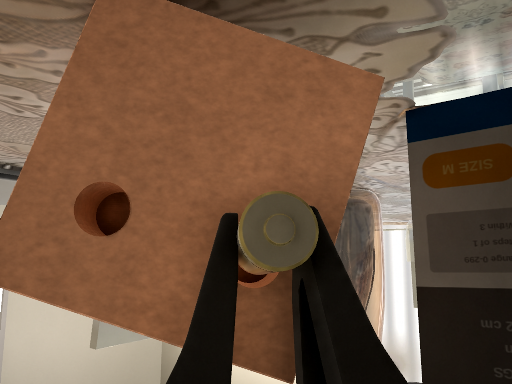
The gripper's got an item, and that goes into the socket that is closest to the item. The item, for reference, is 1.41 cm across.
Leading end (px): (258, 249)
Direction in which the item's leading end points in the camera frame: [-0.07, 0.20, 0.98]
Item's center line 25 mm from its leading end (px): (266, 241)
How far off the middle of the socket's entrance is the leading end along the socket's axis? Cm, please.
Can't tell exactly when looking along the axis: about 0.20 to 1.50 cm. A side view would help.
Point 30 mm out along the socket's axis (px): (264, 262)
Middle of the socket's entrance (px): (254, 260)
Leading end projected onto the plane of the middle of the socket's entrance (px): (257, 249)
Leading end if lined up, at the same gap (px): (255, 260)
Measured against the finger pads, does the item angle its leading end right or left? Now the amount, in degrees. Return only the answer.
0°
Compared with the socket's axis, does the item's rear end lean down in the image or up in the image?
Up
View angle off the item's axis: 6°
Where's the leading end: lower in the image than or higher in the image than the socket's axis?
Higher
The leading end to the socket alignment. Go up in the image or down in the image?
Down
